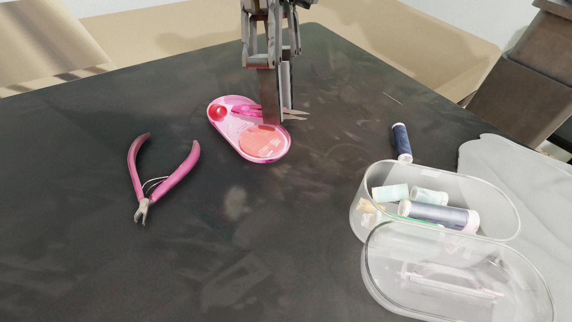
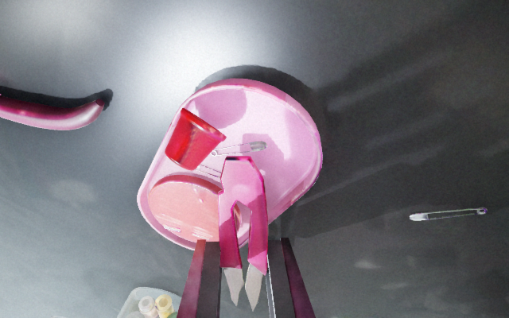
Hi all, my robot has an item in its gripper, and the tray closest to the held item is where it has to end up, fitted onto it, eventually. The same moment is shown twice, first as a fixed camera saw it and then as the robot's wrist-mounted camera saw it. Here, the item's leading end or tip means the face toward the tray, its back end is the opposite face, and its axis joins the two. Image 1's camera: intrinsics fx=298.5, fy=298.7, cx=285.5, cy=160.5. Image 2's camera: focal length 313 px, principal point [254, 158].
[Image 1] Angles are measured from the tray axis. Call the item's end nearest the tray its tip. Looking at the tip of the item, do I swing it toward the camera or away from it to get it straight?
Away
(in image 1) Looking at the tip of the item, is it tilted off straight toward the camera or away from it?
Toward
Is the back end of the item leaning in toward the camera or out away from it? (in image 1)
away
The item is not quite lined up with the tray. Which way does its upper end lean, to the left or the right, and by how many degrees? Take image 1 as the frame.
To the left, 10°
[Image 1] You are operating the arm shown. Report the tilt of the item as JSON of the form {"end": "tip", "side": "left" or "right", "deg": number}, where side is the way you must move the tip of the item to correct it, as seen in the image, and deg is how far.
{"end": "tip", "side": "left", "deg": 10}
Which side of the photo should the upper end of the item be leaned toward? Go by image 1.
The right.
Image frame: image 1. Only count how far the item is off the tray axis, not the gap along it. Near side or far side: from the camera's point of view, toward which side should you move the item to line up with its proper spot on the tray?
Near side
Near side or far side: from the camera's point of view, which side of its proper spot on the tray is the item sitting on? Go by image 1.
Far side
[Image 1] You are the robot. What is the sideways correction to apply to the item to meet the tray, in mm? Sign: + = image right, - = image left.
-24.5 mm
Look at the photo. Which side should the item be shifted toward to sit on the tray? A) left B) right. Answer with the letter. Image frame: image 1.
A
